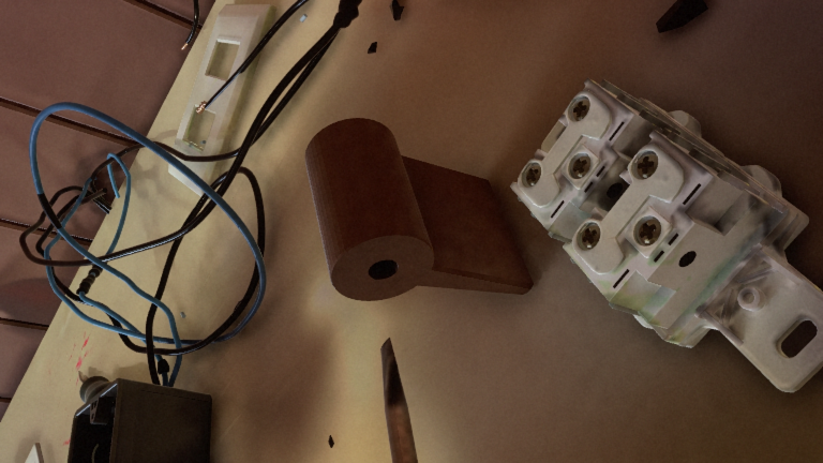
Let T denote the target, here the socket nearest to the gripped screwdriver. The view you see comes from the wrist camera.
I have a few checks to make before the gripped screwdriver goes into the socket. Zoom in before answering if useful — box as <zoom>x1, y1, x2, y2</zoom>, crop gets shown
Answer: <zoom>210, 133, 540, 463</zoom>
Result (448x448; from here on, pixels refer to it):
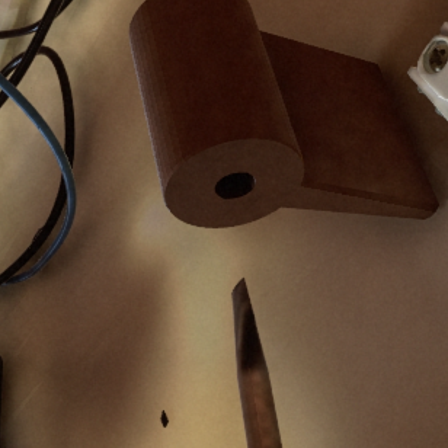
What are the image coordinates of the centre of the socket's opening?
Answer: (235, 185)
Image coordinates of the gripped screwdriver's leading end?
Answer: (238, 285)
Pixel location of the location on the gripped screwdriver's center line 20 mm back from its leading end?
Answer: (253, 380)
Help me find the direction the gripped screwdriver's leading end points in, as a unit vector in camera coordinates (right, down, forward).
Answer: [-0.15, -0.57, 0.81]
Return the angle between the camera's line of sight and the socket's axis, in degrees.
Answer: 54
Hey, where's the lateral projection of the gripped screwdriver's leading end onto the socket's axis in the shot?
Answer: (265, 296)
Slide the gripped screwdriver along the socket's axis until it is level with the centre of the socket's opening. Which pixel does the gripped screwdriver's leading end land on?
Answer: (208, 172)
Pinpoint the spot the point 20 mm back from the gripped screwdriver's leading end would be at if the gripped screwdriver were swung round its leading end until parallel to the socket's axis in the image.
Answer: (266, 396)
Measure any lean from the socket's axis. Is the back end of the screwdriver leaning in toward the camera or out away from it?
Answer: toward
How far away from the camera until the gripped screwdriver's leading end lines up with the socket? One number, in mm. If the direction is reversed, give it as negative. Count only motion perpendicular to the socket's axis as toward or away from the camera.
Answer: 6.1
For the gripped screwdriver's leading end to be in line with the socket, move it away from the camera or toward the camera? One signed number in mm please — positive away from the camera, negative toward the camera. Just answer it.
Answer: 6.1
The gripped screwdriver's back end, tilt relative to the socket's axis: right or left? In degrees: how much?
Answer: 3 degrees left
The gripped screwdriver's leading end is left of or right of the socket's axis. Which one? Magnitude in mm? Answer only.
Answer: 4.0 mm left
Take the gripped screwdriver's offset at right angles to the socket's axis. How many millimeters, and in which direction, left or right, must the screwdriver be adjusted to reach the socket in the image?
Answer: 4.0 mm, right
